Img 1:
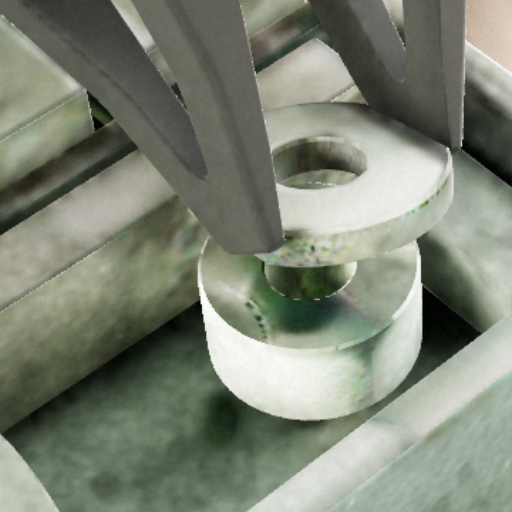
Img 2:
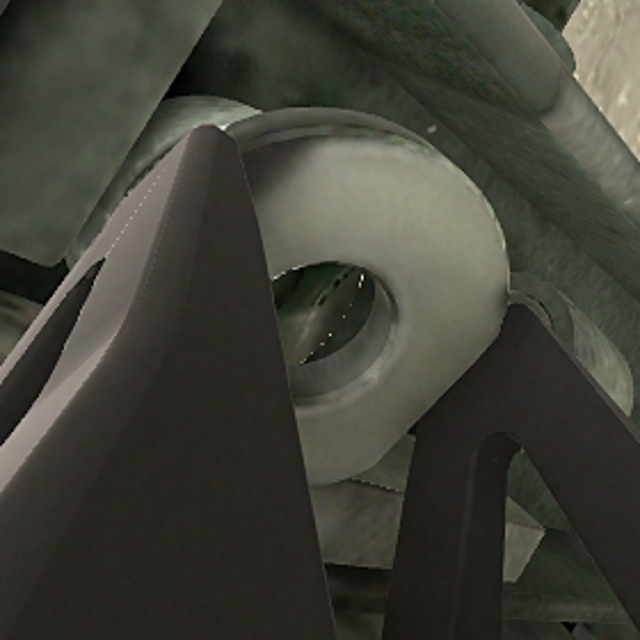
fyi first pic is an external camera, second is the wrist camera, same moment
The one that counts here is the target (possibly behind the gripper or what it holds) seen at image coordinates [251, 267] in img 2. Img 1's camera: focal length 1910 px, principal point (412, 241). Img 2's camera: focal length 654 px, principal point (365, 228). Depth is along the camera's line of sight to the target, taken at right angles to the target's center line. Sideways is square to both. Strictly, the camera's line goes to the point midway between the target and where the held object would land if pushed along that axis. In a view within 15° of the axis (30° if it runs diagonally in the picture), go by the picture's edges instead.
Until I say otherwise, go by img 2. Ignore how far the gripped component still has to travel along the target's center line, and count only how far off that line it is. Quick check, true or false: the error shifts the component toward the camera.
True
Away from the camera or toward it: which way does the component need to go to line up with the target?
away
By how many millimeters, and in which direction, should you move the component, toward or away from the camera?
3.0 mm away from the camera
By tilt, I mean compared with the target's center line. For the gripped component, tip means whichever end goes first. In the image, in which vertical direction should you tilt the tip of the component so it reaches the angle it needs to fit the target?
Down
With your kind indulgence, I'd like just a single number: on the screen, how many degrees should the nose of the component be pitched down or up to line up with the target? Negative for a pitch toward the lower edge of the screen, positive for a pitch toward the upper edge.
-16°
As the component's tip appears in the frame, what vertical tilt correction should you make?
Tip tilted down
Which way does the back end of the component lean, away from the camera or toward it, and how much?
Toward the camera, 7 degrees.
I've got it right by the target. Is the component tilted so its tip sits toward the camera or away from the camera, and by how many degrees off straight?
Tip away from the camera, 7°
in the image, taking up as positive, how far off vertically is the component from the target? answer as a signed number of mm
+0.8 mm
